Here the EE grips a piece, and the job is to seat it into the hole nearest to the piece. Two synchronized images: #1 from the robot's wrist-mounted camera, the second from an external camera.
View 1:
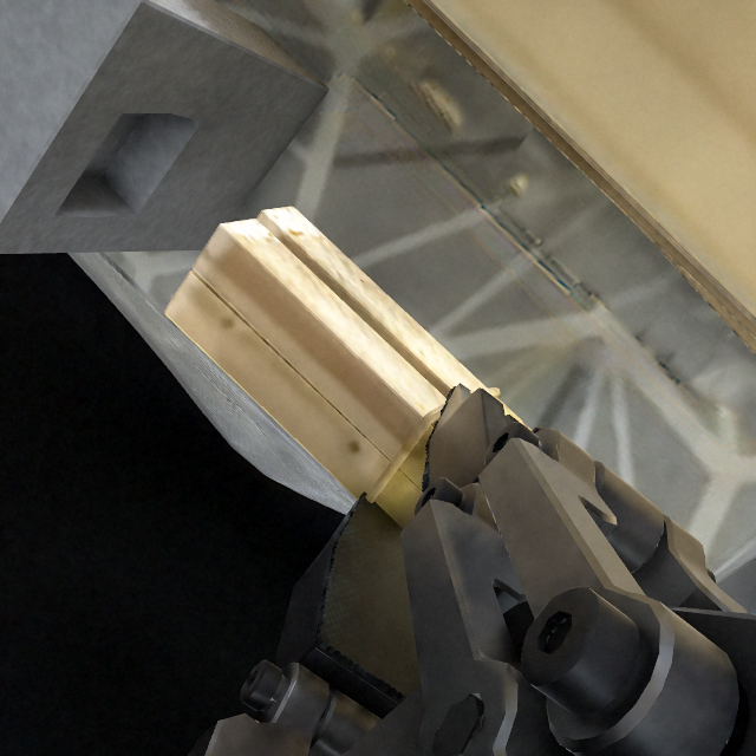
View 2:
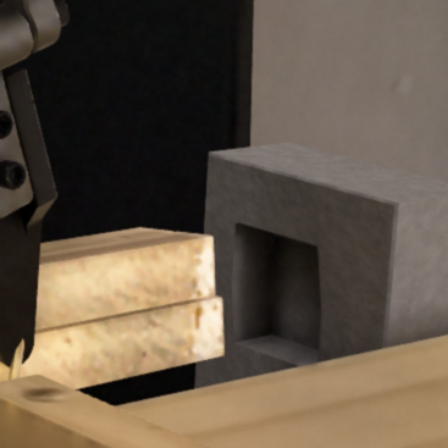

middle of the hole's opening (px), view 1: (131, 166)
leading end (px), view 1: (227, 256)
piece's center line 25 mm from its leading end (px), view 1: (314, 338)
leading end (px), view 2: (183, 290)
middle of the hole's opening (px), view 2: (275, 296)
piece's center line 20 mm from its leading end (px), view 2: (114, 303)
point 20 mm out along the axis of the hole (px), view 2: (213, 308)
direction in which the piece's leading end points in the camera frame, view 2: [0.65, -0.15, 0.74]
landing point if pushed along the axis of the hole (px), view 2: (286, 270)
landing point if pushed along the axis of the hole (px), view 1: (120, 153)
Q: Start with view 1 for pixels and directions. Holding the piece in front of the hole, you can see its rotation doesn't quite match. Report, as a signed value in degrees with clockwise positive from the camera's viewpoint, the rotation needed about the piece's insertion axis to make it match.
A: +8 degrees
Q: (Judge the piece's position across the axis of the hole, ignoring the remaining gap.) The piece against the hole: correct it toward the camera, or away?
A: away
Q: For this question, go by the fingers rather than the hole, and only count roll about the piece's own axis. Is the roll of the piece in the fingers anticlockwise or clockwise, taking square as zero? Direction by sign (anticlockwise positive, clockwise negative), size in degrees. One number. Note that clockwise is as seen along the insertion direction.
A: 7
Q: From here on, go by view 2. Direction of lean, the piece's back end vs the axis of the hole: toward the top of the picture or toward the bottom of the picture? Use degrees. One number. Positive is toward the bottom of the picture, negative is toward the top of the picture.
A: 0
